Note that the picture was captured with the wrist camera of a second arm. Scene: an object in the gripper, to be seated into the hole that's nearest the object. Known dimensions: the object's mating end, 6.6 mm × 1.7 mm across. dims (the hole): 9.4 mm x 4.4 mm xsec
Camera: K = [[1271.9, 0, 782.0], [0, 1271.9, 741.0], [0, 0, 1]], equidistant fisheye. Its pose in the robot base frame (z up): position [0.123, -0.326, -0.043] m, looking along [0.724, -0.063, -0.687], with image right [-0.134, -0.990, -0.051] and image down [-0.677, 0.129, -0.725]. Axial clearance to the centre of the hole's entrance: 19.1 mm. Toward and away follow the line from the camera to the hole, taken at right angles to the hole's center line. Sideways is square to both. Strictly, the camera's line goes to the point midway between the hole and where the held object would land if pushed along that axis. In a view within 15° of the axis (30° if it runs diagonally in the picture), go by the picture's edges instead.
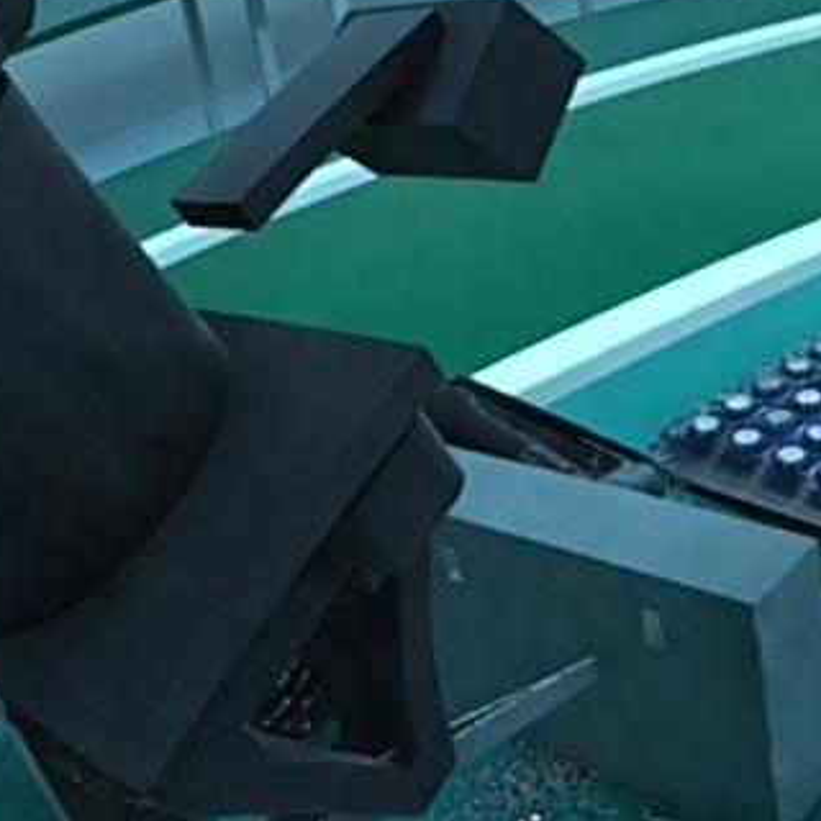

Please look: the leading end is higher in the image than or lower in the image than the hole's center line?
higher

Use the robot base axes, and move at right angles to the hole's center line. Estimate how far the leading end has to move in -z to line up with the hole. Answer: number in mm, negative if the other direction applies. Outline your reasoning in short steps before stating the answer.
Move down in the image ≈ 2.8 mm, along [-0.47, -0.60, -0.65]
Move away from the camera ≈ -2.0 mm, along [0.40, 0.51, -0.76]
z: 2.8 × -0.65 + -2.0 × -0.76 = -0.3 mm
Answer: 0.3

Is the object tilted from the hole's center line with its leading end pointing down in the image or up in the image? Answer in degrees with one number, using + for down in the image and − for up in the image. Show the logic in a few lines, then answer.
Leading end at x=593, y=668
50 mm back along its center line: x=443, y=755
If it were straight, that would be at x=454, y=805
The difference has a component of 42.1 px up in the image
At about 4.76 px/mm, that's 42.1 / 4.76 = 8.8 mm
Its tail end leans asin(8.8 / 50) = 10° that way, so its leading end points down in the image
Answer: 10

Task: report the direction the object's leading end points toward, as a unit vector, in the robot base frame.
[0.75, -0.61, -0.26]

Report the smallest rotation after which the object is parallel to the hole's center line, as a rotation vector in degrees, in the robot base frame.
[-9, -12, 1]

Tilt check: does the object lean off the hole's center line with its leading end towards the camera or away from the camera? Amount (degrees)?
away, 11°

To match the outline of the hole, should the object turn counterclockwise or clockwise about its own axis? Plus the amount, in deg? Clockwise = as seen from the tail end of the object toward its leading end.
Hard to tell from this view: probably between 18° clockwise and 19° counterclockwise. I'd look again from closer, or from another side.
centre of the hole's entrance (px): x=652, y=627
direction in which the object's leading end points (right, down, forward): [0.52, -0.40, 0.76]
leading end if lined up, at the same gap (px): x=605, y=673
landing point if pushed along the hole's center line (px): x=640, y=623
